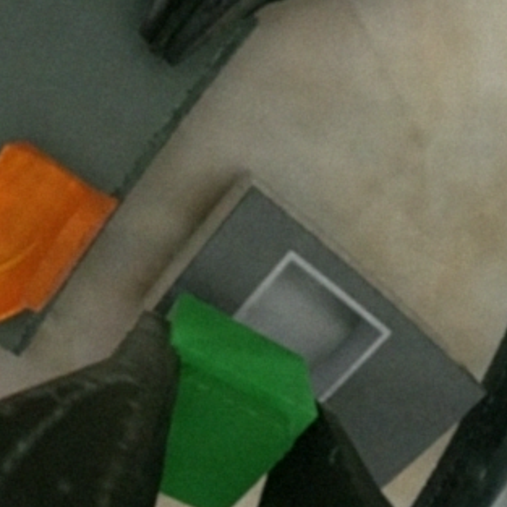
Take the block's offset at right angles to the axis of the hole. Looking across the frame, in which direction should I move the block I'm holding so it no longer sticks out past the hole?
To the right.

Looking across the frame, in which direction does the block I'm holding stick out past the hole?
To the left.

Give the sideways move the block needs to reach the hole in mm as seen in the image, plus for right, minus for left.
+21.0 mm

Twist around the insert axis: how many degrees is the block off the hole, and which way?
6°, counterclockwise

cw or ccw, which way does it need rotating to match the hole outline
cw

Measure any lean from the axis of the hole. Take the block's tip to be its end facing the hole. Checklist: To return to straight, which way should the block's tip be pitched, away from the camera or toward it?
The tip should be pitched 4° away from the camera.

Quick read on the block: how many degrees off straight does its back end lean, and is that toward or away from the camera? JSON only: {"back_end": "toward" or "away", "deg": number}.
{"back_end": "away", "deg": 4}

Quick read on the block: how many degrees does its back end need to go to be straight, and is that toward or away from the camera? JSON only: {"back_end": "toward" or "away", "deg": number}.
{"back_end": "toward", "deg": 4}
